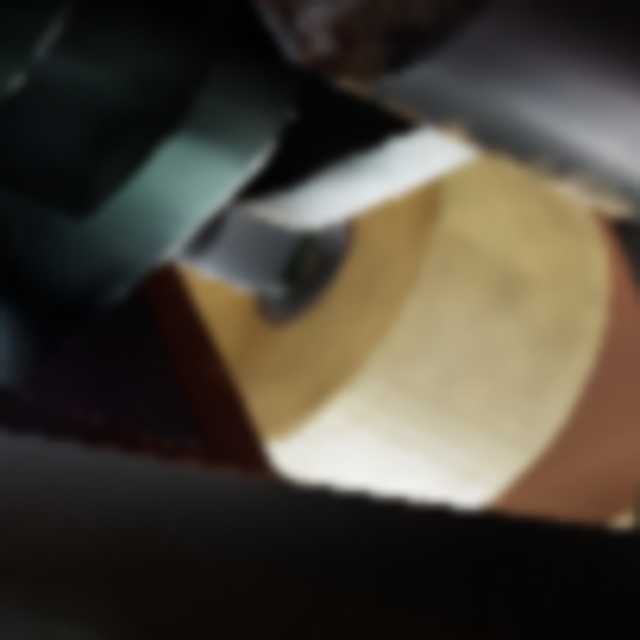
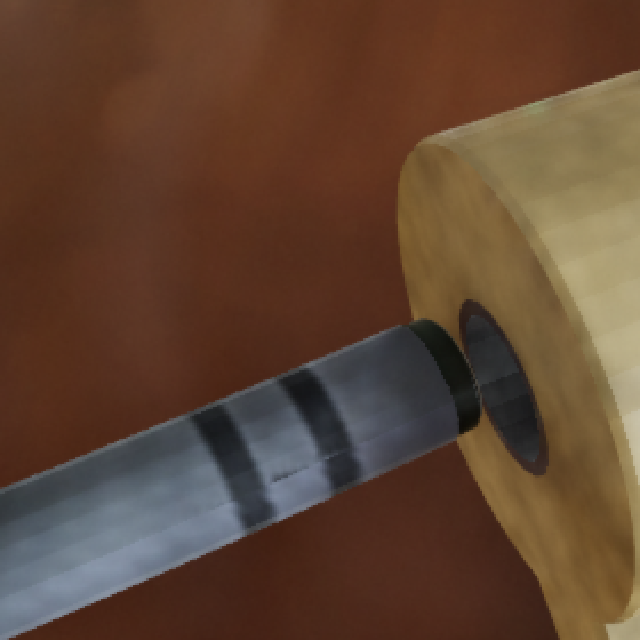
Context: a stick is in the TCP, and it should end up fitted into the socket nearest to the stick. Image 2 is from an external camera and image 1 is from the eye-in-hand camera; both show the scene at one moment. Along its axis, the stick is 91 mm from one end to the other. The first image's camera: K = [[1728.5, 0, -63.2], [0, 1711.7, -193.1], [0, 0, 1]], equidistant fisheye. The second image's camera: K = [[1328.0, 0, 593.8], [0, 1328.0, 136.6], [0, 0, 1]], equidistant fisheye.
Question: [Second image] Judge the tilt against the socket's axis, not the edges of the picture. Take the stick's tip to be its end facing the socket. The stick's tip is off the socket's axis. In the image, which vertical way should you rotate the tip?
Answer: Down

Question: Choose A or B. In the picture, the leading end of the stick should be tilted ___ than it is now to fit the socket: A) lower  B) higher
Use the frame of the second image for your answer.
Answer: A

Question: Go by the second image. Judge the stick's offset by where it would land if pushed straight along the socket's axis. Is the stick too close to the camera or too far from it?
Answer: Too close

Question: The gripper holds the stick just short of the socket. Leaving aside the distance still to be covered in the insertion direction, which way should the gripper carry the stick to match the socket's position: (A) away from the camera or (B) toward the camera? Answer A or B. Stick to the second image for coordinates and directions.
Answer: A

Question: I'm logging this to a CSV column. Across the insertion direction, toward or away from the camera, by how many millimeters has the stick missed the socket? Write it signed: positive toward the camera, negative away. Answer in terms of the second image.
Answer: 1.9

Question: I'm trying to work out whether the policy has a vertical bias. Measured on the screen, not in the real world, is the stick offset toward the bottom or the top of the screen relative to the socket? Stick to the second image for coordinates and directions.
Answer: Top

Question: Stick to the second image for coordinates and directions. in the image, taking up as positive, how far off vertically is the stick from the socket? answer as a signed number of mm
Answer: +2.1 mm

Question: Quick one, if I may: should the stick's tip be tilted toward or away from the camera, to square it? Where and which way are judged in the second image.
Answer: Toward

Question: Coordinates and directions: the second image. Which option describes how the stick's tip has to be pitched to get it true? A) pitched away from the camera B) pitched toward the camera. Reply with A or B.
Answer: B

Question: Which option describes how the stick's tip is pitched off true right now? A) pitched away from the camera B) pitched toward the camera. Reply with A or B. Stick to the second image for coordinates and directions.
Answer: A
